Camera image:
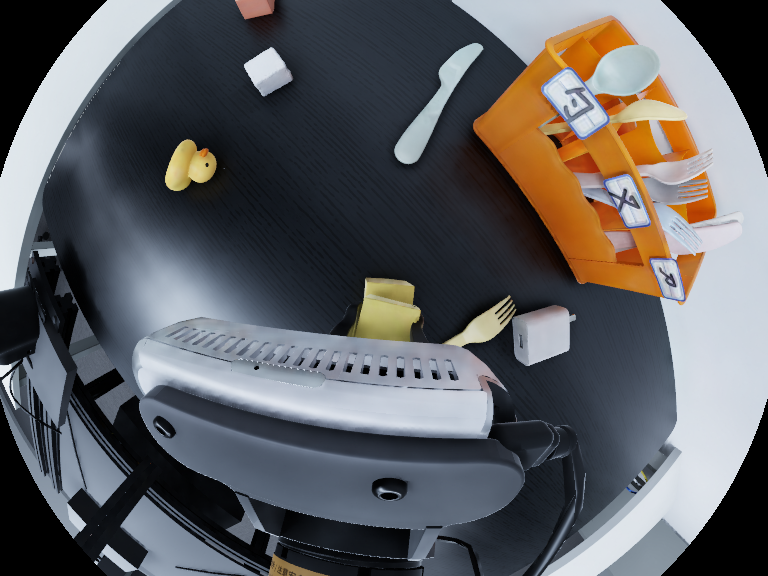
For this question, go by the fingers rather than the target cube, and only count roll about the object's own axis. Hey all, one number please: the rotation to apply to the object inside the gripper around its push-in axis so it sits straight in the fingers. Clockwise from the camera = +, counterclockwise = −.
-9°
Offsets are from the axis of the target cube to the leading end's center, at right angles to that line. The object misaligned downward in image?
Yes
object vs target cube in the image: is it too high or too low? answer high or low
low
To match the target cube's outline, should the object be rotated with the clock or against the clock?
against
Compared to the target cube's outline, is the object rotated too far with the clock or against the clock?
with
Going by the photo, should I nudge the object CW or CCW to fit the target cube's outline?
Nudge it 8° CCW.
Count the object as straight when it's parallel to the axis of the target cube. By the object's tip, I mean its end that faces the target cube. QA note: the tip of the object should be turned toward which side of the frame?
Left
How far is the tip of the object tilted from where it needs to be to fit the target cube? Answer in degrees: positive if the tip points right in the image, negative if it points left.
+5°
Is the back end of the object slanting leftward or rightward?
It slants leftward.
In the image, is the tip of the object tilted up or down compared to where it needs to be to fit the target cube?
down
